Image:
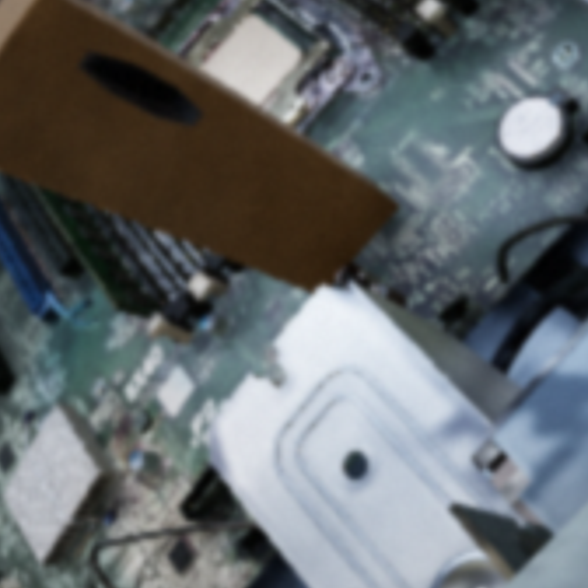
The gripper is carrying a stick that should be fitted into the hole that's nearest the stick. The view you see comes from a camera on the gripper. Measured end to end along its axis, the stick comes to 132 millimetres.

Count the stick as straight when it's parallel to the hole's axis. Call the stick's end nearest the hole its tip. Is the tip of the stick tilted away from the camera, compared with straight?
Yes

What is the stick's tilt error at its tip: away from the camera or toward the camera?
The tip is off by 6° away from the camera.

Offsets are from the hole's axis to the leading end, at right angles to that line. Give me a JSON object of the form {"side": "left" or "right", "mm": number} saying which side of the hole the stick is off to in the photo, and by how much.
{"side": "left", "mm": 3.9}

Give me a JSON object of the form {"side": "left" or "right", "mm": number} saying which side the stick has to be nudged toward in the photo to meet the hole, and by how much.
{"side": "right", "mm": 3.9}
